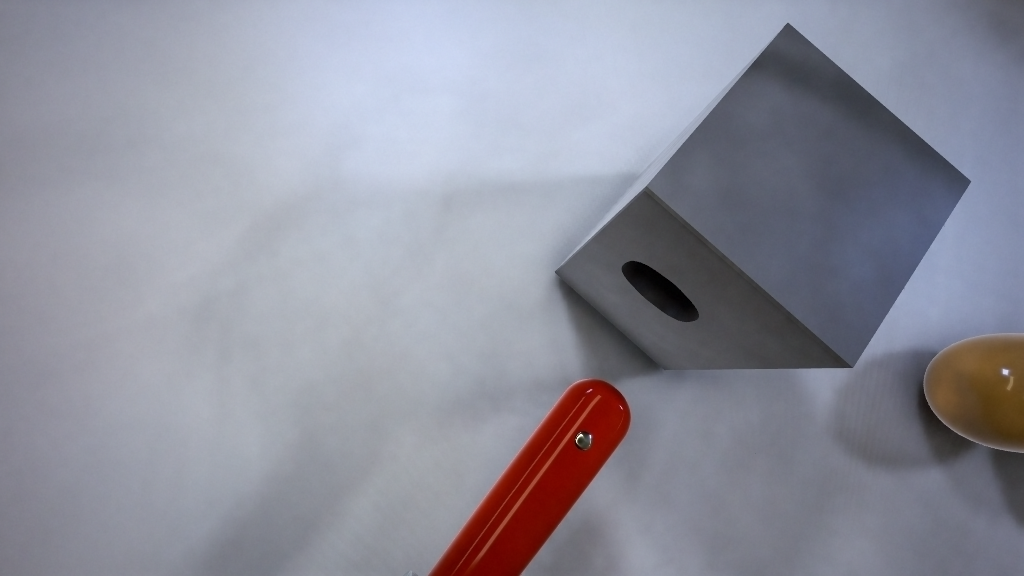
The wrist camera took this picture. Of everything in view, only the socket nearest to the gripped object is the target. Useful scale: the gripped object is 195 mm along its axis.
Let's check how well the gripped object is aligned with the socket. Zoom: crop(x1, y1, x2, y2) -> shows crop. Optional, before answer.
crop(390, 146, 820, 576)
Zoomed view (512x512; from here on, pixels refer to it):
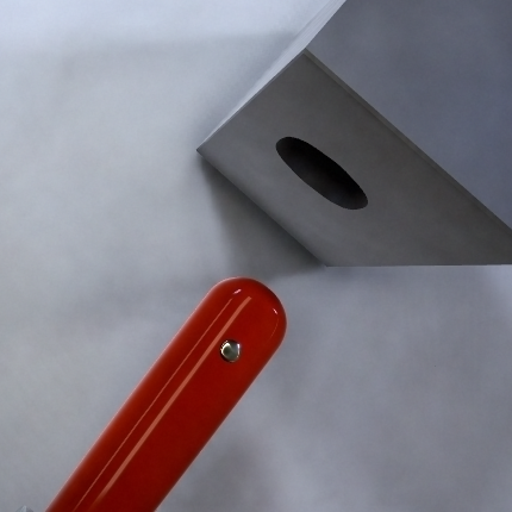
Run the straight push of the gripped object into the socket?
No. Shift the gripped object 6.4 mm left and 3.6 mm toward the camera. Then slide it straight in.
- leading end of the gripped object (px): (266, 287)
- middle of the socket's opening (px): (320, 173)
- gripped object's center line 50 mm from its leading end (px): (123, 475)
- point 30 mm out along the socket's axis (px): (242, 271)
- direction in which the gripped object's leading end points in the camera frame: [0.64, -0.73, 0.22]
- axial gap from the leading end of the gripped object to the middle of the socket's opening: 28.7 mm
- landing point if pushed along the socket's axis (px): (339, 194)
